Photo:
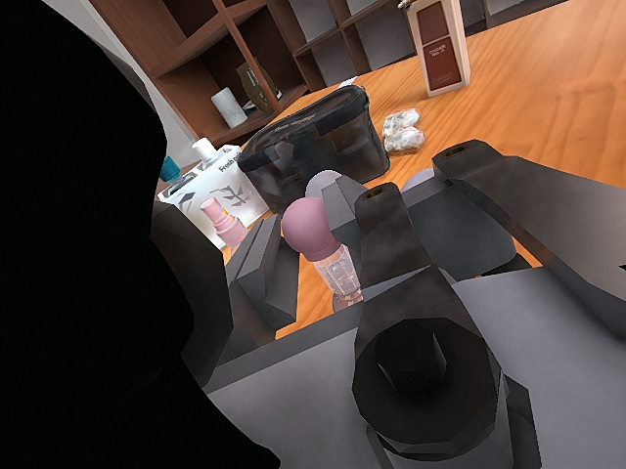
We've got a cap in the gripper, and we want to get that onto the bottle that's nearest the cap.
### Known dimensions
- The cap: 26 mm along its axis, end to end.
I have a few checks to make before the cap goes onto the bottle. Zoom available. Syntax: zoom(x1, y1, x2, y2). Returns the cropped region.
zoom(250, 190, 370, 310)
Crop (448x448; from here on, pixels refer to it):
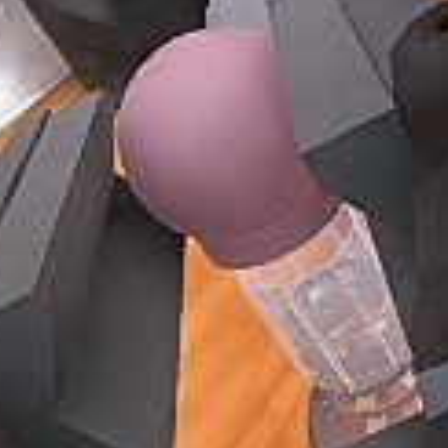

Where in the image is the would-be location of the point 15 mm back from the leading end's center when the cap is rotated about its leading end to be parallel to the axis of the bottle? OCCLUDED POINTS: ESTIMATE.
[218, 130]

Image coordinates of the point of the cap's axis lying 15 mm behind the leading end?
[216, 121]

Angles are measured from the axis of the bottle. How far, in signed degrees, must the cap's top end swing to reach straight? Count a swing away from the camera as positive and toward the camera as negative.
-8°

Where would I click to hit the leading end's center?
[275, 218]

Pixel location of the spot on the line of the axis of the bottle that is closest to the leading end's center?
[280, 214]

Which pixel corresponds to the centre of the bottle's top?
[295, 236]

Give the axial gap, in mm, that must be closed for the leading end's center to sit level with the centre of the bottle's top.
4.0 mm

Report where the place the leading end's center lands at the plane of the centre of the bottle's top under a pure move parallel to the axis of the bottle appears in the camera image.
[289, 239]
